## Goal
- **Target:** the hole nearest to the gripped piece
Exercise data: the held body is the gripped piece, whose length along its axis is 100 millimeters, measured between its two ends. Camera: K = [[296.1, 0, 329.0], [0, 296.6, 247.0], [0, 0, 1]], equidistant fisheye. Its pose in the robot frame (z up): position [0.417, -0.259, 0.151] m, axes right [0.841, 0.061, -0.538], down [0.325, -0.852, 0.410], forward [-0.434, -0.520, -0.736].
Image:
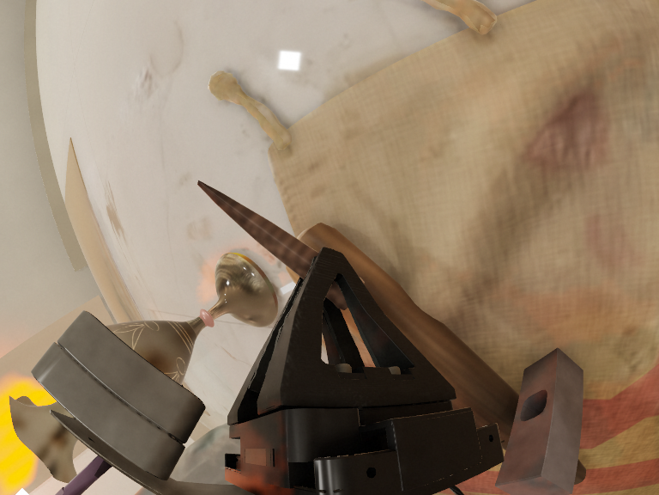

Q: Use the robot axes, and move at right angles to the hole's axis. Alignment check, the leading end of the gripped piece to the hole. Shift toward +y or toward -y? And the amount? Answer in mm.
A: 7.1 mm +y

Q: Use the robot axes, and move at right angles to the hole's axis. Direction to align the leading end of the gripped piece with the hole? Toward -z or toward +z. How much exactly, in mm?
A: 7.6 mm -z

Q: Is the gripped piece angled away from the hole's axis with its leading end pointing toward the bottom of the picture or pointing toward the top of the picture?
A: Up

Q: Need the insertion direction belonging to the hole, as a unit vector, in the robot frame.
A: [0.94, -0.33, 0.00]

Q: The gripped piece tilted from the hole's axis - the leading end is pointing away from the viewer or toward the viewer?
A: Away
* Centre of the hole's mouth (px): (533, 405)
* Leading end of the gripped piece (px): (353, 296)
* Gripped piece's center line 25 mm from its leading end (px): (312, 267)
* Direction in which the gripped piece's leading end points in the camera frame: [0.81, 0.58, 0.02]
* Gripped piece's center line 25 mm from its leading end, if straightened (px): (315, 266)
